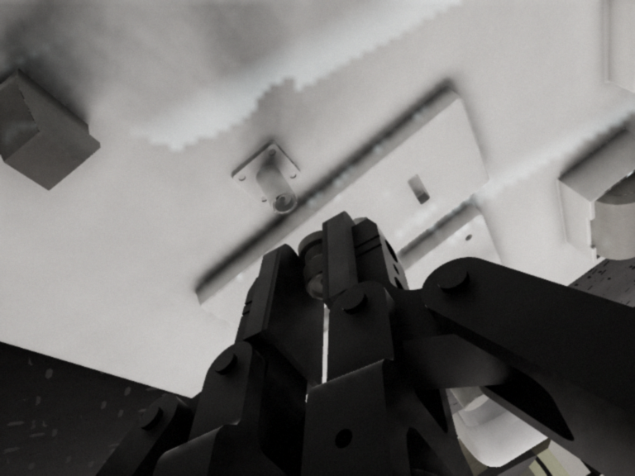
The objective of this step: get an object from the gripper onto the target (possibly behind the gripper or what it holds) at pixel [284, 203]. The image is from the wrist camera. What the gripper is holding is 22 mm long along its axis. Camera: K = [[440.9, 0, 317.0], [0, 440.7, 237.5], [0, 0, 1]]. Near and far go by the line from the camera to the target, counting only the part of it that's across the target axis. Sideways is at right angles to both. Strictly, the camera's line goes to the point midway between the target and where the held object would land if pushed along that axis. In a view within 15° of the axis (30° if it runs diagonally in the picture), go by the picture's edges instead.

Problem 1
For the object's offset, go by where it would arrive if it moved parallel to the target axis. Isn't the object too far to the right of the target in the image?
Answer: Yes
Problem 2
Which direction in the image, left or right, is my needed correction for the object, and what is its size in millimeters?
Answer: Left, 3 mm
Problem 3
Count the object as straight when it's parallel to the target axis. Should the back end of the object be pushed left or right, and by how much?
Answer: Right, 15°
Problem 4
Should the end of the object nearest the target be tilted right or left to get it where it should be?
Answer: left
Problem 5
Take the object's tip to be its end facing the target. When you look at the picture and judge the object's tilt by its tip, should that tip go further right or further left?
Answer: The tip should go further left.
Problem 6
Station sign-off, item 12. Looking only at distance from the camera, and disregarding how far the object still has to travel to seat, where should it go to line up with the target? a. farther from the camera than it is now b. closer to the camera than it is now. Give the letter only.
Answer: b
